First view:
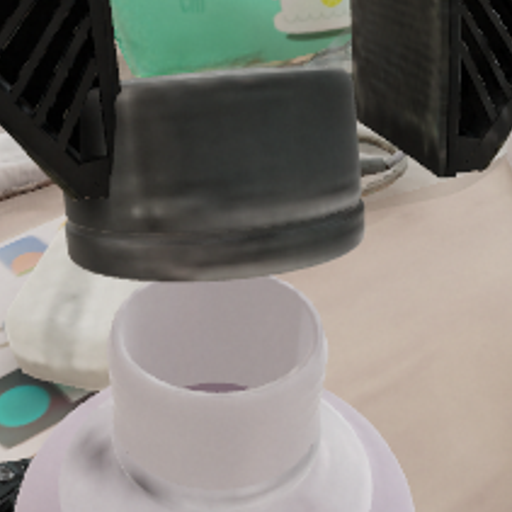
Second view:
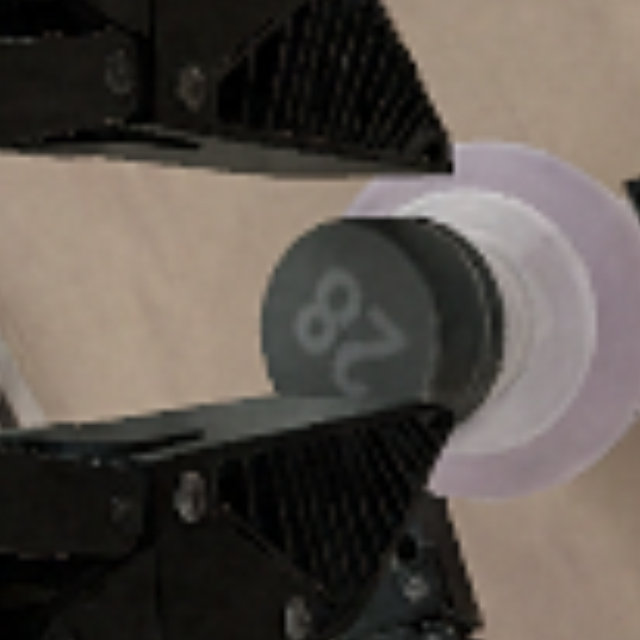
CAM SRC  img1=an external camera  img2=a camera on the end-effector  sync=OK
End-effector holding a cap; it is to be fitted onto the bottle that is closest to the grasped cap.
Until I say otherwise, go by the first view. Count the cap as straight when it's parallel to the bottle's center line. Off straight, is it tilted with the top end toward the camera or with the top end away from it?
Top away
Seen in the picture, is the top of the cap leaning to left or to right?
left
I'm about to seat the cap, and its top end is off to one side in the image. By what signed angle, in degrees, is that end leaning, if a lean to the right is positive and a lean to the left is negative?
-4°
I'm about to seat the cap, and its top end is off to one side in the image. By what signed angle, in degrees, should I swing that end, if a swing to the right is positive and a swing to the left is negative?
4°
